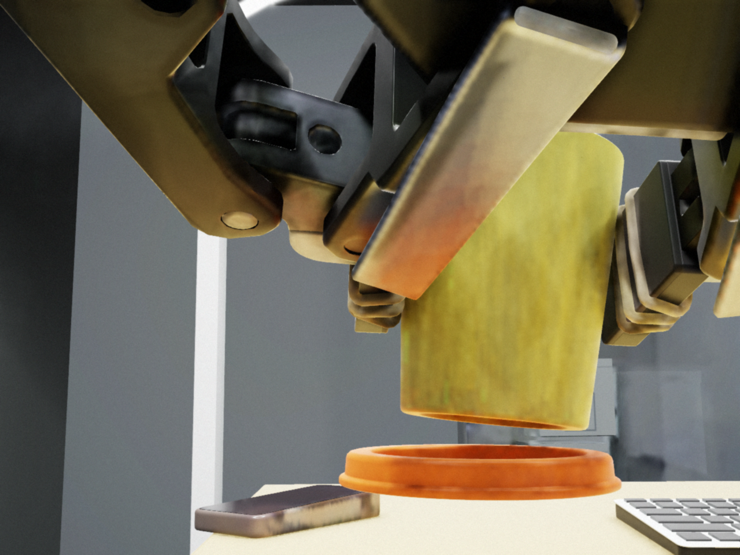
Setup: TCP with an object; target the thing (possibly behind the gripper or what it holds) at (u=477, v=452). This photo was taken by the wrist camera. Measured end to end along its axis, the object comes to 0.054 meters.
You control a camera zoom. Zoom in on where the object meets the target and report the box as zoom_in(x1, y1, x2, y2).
zoom_in(250, 125, 680, 555)
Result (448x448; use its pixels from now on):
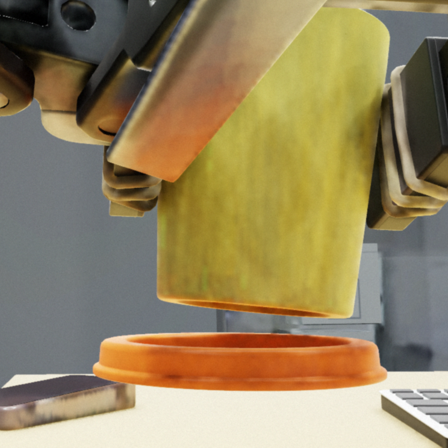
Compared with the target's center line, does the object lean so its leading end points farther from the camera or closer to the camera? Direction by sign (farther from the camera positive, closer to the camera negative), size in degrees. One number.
-4
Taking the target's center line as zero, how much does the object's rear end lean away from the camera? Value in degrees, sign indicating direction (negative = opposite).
+4
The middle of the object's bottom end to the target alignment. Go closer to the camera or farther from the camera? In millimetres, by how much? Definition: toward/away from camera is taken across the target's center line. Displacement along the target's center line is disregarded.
Can't tell exactly from this view: probably between 11 mm closer and 1 mm farther. I'd look again from closer, or from another side.
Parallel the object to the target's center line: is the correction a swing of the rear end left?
yes
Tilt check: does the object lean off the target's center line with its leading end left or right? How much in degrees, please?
6° left
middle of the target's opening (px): (236, 340)
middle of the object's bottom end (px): (252, 309)
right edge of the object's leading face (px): (352, 318)
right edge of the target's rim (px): (348, 341)
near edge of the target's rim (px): (235, 348)
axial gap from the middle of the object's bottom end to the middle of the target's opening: 6 mm
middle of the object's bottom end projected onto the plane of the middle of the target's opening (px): (253, 339)
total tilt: 7°
